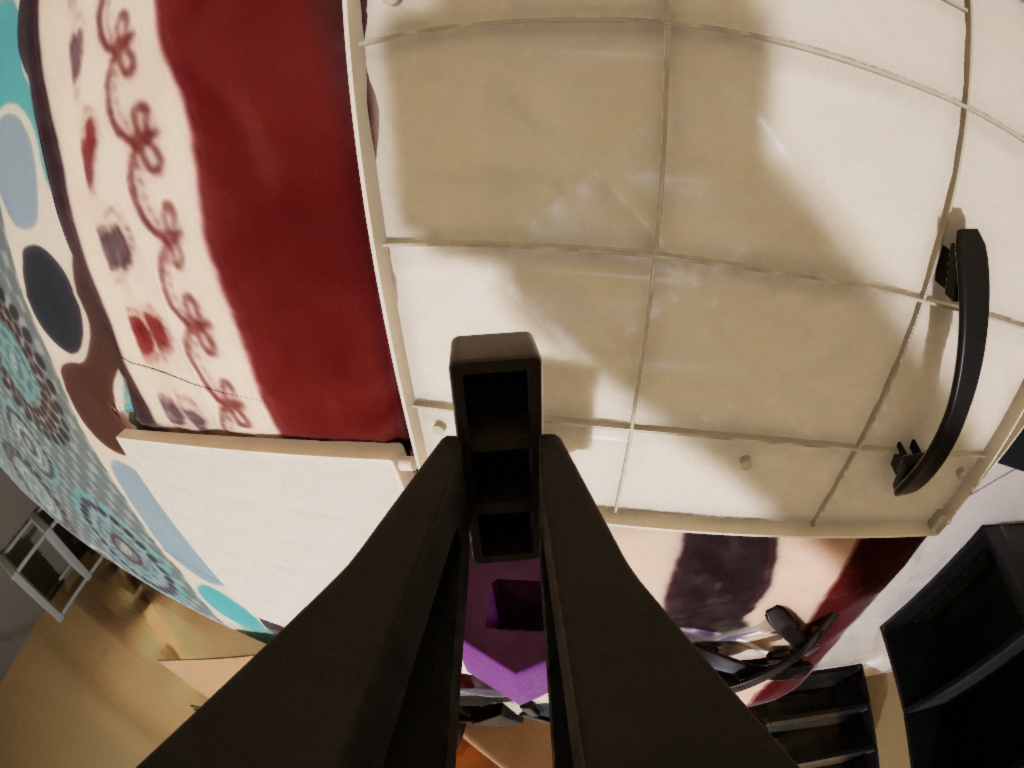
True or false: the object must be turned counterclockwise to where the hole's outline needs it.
False
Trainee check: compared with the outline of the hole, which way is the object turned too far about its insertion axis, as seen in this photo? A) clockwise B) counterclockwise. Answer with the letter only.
B
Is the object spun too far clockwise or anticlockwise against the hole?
anticlockwise
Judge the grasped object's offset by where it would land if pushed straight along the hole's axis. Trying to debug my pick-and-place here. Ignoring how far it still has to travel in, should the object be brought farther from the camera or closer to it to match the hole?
Farther
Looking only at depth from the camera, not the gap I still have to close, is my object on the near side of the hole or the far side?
It's on the near side.
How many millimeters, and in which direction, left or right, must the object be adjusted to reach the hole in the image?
3 mm, right
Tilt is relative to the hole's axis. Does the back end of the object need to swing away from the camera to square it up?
No
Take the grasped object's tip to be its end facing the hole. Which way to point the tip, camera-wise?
Away from the camera.
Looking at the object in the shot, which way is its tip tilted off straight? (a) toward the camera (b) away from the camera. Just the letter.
a
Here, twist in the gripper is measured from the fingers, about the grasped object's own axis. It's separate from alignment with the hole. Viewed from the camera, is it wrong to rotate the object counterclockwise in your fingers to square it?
Yes
